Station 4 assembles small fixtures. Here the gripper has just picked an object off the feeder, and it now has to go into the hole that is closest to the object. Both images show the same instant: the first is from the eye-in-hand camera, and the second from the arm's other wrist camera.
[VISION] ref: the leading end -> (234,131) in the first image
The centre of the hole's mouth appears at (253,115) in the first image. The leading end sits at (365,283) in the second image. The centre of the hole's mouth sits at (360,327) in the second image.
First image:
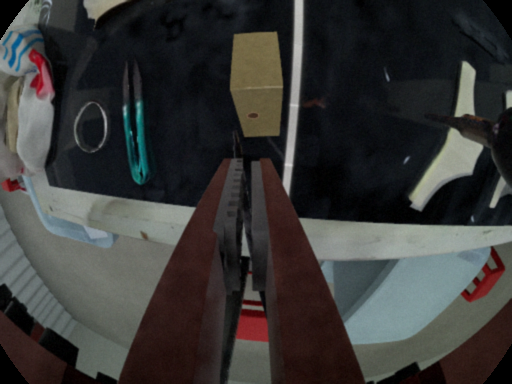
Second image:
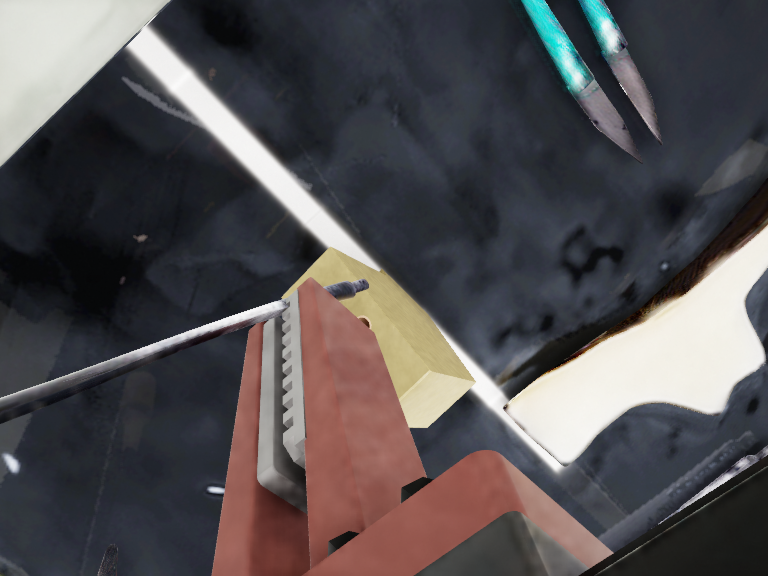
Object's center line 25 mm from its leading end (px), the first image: (242,173)
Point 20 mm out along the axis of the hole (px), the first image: (253,155)
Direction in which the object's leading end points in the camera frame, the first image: [-0.18, -0.87, 0.46]
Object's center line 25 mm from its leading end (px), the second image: (318,299)
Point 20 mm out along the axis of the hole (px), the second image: (319,314)
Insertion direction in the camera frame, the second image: [0.44, 0.21, 0.87]
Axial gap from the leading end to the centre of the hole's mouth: 5.4 mm
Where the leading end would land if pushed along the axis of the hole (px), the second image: (374,288)
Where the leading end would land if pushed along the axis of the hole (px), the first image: (235,121)

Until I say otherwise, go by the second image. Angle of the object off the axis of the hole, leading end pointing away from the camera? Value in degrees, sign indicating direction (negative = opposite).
+11
